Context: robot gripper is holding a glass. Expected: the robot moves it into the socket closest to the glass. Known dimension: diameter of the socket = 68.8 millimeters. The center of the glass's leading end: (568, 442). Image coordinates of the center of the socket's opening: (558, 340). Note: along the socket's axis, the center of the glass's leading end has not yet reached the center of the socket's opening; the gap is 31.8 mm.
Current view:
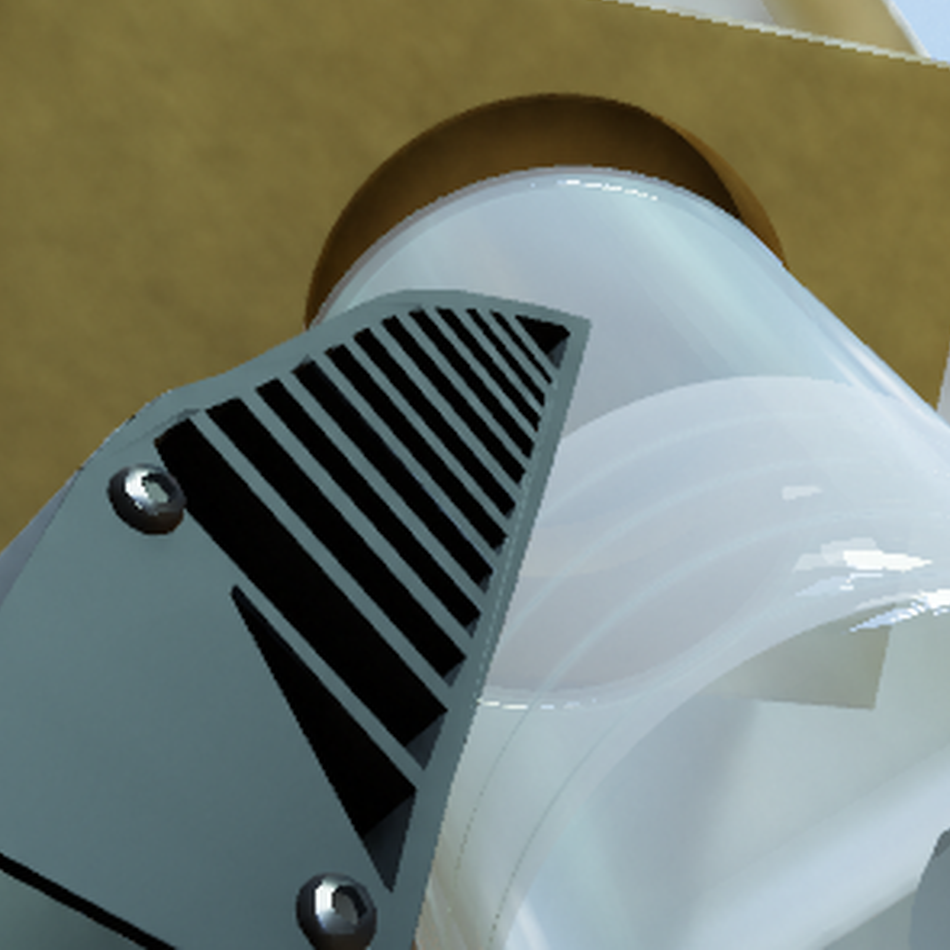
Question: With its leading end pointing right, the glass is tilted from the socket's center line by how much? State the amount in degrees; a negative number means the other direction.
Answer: -1
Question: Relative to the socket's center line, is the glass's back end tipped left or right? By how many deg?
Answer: Right, 1 degree
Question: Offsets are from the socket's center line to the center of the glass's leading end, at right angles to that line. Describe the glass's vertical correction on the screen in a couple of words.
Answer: Move it up
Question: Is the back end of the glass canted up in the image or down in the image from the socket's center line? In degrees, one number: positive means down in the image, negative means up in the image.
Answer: 0
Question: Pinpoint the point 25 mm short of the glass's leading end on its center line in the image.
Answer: (605, 502)
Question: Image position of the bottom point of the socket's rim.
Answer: (563, 576)
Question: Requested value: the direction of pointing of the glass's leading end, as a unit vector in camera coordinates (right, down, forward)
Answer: [-0.27, -0.15, 0.95]
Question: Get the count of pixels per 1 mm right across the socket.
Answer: 7.2
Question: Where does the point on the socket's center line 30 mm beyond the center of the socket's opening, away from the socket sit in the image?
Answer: (591, 391)
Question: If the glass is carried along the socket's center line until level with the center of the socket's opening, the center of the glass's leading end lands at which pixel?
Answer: (536, 382)
